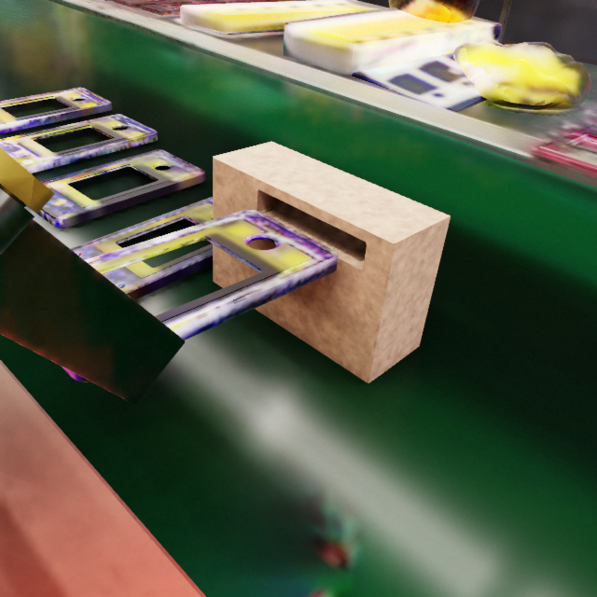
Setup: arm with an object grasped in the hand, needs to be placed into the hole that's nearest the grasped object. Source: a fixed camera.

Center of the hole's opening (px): (307, 227)
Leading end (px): (294, 236)
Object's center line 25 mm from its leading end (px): (246, 254)
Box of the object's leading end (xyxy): [253, 207, 341, 268]
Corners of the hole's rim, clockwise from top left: (257, 189), (367, 242), (362, 270), (256, 214)
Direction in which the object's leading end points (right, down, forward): [0.72, -0.33, 0.61]
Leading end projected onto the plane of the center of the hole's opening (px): (297, 235)
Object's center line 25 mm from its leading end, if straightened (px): (247, 255)
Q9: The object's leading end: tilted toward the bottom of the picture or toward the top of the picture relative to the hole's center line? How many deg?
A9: Down, 1°
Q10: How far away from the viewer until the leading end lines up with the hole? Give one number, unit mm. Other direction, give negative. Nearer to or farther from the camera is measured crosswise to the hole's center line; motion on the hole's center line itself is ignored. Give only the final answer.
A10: -7
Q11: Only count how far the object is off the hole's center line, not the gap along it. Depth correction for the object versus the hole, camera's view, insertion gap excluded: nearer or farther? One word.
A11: nearer
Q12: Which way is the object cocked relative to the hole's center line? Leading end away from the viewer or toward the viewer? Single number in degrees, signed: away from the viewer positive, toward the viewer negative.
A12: -1
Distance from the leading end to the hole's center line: 7 mm
